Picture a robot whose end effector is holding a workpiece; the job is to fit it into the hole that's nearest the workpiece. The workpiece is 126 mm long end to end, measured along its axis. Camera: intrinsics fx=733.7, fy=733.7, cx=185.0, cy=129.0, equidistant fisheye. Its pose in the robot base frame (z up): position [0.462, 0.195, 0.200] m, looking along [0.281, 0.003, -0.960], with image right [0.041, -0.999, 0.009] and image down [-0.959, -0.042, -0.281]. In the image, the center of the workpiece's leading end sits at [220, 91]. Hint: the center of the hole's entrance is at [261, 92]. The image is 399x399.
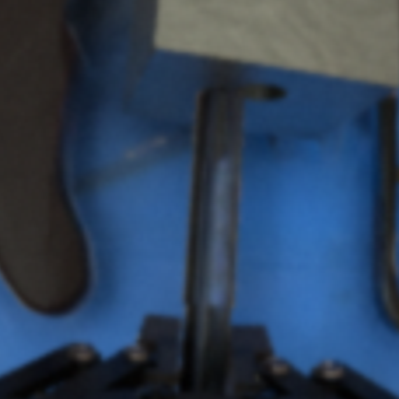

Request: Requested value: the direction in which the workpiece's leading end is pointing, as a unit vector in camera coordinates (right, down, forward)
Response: [0.08, -0.96, 0.28]

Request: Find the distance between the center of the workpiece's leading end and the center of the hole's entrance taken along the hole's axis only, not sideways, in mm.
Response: 1.3

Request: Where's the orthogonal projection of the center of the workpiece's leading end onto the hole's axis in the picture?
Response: [260, 98]

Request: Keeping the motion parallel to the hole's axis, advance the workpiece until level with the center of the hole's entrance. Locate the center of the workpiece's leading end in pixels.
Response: [221, 86]

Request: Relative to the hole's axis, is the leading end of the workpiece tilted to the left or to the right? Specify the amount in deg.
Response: 0°

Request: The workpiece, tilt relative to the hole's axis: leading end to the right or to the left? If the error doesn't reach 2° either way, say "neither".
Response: neither

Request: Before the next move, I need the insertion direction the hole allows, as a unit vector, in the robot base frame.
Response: [1.00, -0.03, 0.00]

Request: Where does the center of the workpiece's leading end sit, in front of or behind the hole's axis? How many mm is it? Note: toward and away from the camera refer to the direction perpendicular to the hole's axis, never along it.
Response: Unclear from this view: probably between 9.0 mm in front and 2.0 mm behind. A closer look or another angle would help.

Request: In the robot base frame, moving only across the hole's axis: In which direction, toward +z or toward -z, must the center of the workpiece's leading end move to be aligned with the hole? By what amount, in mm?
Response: Can't tell exactly from this view: probably between 4.0 mm -z and 7.0 mm +z. A closer look or another angle would help.

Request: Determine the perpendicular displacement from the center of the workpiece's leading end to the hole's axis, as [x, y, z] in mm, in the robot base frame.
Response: [-0.3, -9.6, -2.2]

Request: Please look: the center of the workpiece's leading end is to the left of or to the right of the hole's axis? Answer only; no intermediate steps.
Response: left

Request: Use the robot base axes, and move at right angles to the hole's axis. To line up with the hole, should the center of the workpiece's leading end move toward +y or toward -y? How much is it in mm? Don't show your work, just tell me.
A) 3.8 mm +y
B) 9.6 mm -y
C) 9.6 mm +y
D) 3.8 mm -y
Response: B
